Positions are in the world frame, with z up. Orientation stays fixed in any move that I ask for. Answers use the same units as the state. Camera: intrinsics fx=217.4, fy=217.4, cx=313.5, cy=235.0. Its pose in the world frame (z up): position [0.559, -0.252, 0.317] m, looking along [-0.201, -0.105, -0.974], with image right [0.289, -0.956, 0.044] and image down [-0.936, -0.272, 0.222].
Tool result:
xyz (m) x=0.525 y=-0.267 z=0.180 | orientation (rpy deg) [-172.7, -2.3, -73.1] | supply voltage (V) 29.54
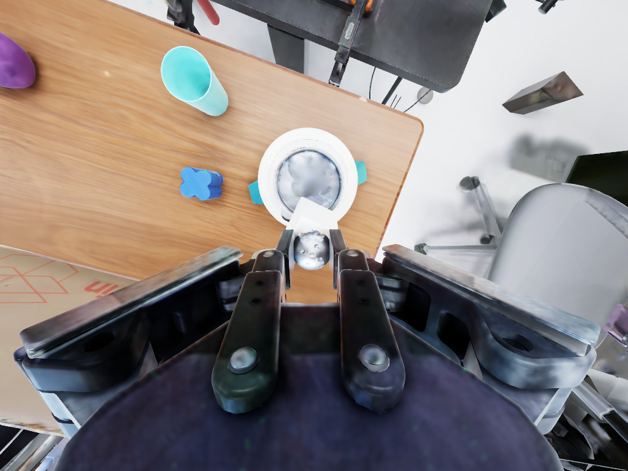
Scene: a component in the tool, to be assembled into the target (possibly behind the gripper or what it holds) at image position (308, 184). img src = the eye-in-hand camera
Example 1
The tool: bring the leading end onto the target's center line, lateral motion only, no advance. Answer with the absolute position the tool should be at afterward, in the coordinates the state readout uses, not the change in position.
x=0.556 y=-0.256 z=0.180
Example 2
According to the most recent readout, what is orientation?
[-172.7, -2.3, -73.1]
